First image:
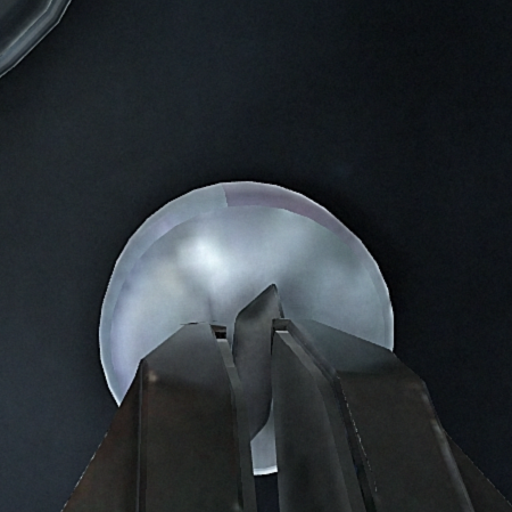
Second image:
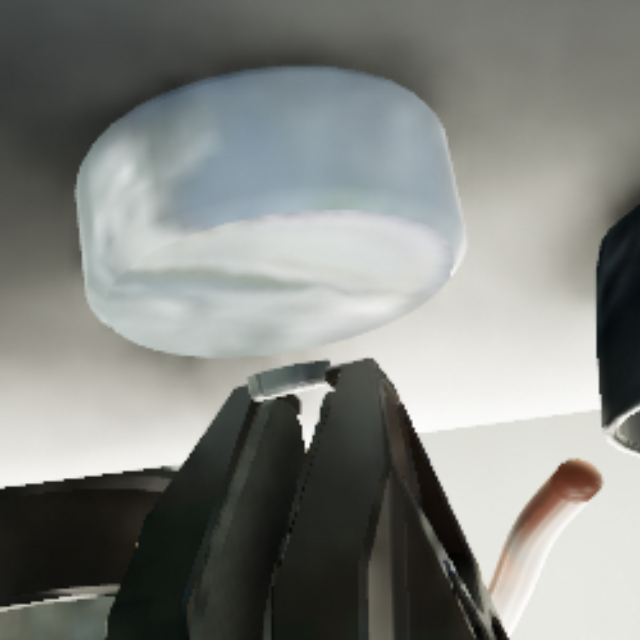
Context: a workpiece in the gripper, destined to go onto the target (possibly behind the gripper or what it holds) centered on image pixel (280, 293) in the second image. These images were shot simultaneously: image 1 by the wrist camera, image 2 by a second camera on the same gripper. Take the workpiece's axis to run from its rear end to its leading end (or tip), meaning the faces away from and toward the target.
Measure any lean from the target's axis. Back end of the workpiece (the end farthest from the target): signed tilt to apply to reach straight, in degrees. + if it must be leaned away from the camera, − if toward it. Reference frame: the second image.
-17°
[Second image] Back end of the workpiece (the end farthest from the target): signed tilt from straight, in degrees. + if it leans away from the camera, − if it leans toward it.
17°
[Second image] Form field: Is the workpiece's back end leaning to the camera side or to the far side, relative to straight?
The back end leans 17° to the far side.
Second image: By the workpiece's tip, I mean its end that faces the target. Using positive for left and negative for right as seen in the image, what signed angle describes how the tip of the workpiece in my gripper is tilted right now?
7°
